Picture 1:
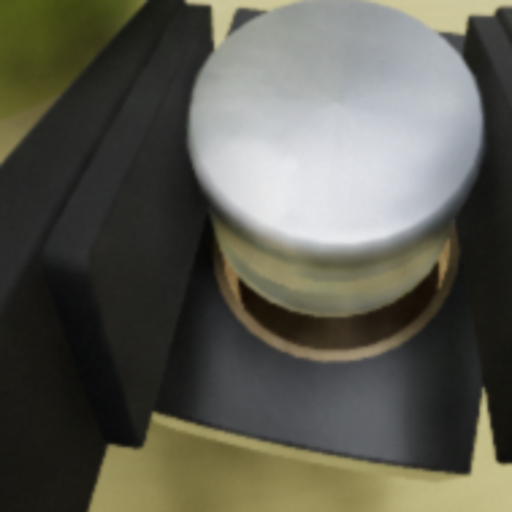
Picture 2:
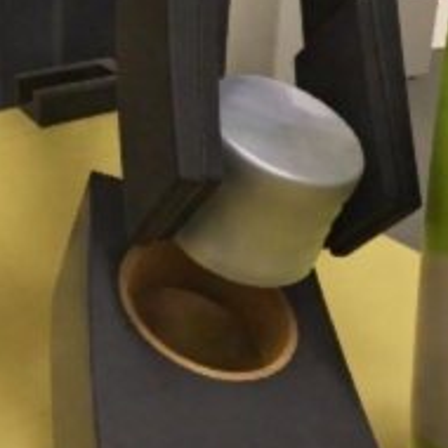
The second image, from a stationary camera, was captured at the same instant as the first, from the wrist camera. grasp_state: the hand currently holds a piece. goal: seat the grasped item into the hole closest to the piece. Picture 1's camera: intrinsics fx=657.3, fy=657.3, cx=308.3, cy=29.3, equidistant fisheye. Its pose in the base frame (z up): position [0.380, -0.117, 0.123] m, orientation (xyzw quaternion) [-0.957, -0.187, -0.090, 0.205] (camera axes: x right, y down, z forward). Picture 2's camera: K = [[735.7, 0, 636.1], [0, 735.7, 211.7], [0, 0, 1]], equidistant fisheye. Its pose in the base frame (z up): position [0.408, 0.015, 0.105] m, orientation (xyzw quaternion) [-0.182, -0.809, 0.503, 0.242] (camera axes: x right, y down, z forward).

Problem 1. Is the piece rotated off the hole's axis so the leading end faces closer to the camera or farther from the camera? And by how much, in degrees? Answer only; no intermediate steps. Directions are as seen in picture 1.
0.9° farther
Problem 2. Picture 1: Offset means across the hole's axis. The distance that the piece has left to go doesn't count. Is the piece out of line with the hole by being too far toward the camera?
Yes
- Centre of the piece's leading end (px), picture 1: [332, 205]
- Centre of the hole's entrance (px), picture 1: [335, 241]
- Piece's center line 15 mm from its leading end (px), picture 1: [335, 143]
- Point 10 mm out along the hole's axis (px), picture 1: [333, 212]
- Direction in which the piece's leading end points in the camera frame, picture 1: [0.01, 0.64, 0.77]
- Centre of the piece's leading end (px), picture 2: [238, 230]
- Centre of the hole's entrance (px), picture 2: [210, 301]
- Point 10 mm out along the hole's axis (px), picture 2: [229, 261]
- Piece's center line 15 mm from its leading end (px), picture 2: [269, 160]
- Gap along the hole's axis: 15.8 mm
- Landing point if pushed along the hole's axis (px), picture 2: [207, 294]
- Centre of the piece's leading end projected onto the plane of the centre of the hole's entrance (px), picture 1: [336, 251]
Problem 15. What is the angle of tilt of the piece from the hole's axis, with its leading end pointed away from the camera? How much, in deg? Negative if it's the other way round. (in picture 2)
1.6
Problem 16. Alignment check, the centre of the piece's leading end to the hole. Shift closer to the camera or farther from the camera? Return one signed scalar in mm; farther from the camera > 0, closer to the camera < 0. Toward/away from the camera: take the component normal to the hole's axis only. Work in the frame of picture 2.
-1.3
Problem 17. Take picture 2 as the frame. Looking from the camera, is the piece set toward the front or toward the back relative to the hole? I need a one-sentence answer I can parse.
It is set toward the back.
